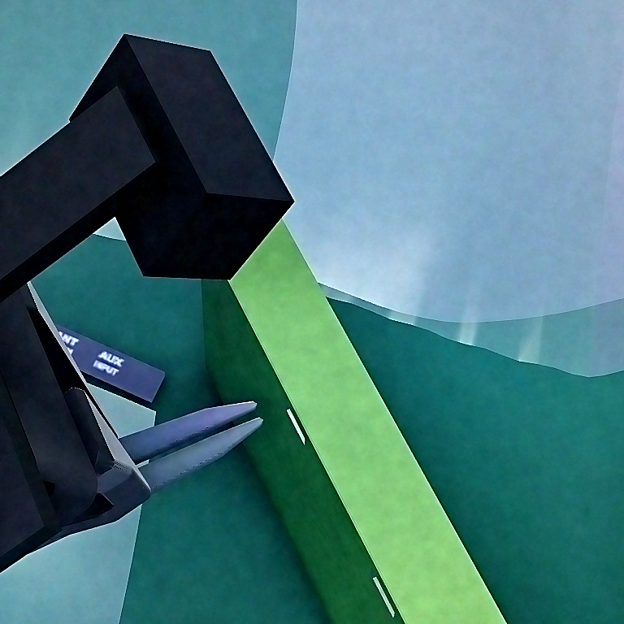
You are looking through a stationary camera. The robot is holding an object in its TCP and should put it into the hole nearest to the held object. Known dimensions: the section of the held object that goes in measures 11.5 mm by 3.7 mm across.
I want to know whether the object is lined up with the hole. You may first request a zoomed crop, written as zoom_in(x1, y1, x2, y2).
zoom_in(110, 280, 350, 520)
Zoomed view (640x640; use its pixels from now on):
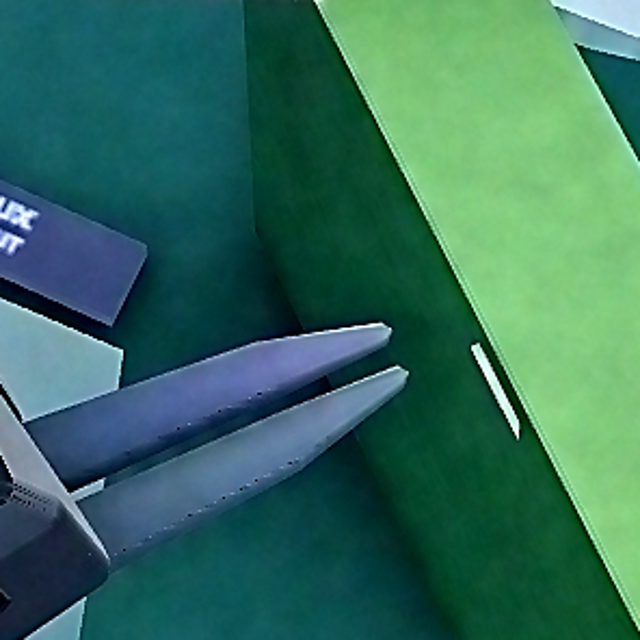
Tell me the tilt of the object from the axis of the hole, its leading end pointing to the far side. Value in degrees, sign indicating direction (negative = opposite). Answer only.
-3
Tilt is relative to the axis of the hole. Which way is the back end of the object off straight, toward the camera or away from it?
Away from the camera, by 3°.
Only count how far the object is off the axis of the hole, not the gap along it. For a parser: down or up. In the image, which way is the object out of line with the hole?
up
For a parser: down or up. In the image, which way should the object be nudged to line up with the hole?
down
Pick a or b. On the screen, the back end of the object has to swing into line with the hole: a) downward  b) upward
b
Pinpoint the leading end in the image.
(402, 350)
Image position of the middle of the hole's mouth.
(494, 384)
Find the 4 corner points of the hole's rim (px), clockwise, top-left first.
(471, 328), (519, 422), (518, 440), (470, 346)
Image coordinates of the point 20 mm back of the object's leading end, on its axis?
(231, 425)
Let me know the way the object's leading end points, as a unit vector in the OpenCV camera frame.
[0.90, -0.39, 0.20]
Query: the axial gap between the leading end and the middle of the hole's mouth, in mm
8
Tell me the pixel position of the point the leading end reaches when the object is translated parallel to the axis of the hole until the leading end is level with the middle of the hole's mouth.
(468, 322)
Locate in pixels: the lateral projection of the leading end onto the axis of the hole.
(427, 411)
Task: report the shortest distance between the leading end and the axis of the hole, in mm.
7
